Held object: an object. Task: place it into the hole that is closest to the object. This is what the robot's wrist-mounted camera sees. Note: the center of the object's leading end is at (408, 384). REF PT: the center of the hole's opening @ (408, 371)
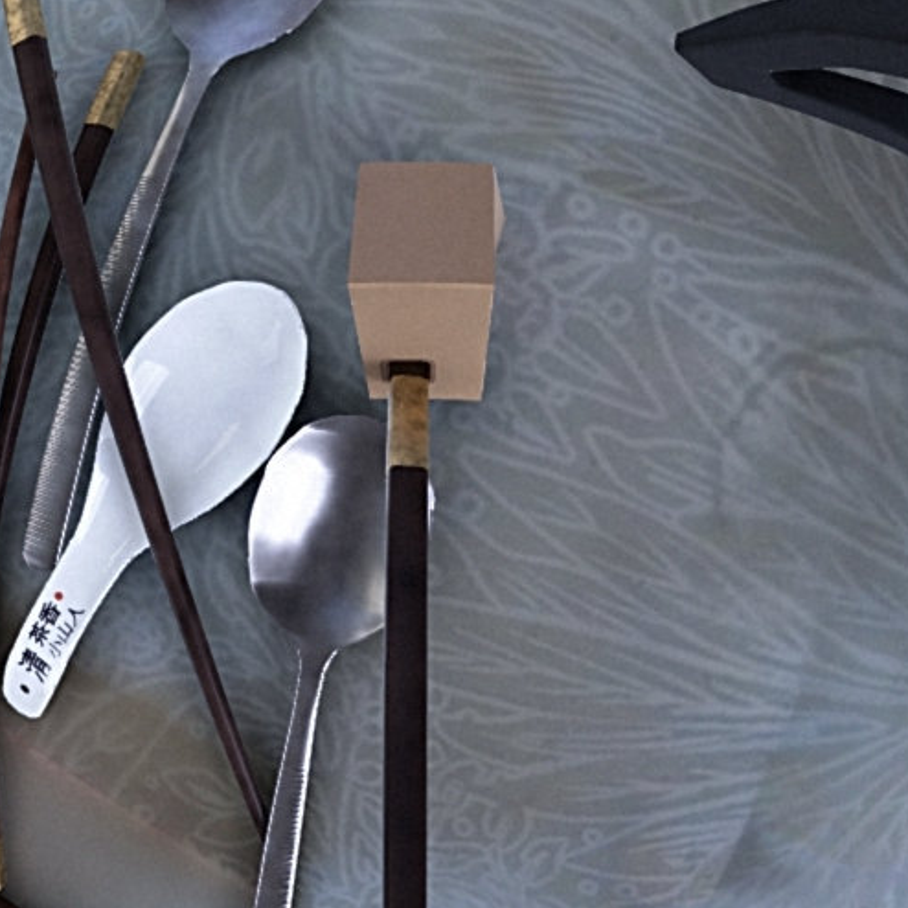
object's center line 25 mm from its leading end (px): (406, 490)
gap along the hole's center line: 2.7 mm
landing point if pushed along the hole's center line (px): (409, 372)
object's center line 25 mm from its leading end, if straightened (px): (403, 505)

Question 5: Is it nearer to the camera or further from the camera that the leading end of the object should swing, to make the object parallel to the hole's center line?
nearer

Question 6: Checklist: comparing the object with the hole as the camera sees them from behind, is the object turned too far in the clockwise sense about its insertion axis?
Yes

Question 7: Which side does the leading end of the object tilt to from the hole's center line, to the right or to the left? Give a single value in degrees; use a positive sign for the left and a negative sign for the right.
1
